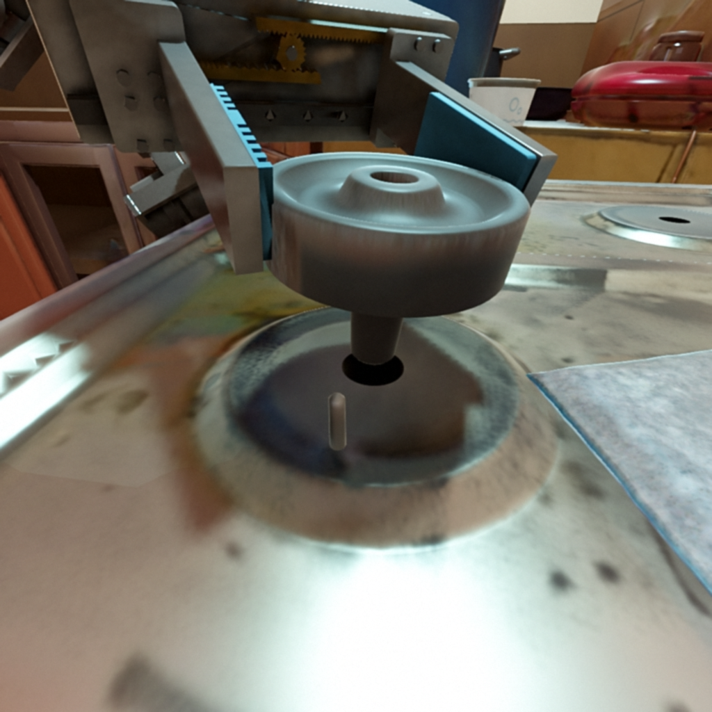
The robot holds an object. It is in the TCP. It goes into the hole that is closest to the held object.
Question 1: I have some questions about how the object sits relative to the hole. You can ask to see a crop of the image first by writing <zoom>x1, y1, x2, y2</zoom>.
<zoom>300, 180, 550, 430</zoom>
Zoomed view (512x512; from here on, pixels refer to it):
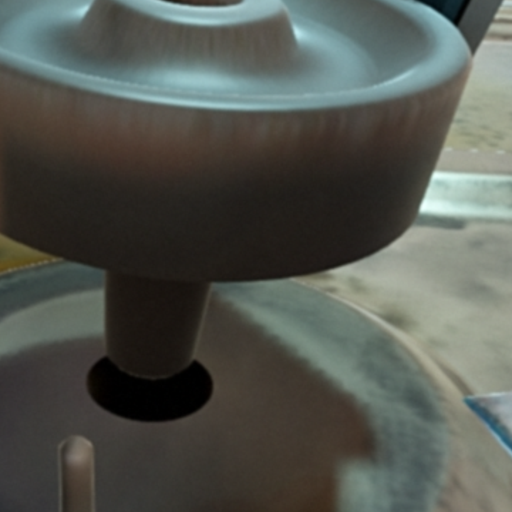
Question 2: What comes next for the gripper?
Tilt the object's upper end 4° left and 5° farther from the camera, pivoting on its bottom. Then guide it straight in.
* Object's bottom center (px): (149, 351)
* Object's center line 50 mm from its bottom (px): (190, 25)
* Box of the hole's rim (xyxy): [85, 347, 213, 422]
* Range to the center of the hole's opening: 12.5 cm
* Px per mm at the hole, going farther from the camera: 3.5
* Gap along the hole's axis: 6.3 mm
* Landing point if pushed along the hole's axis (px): (147, 383)
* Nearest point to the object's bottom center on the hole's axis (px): (150, 350)
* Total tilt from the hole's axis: 7°
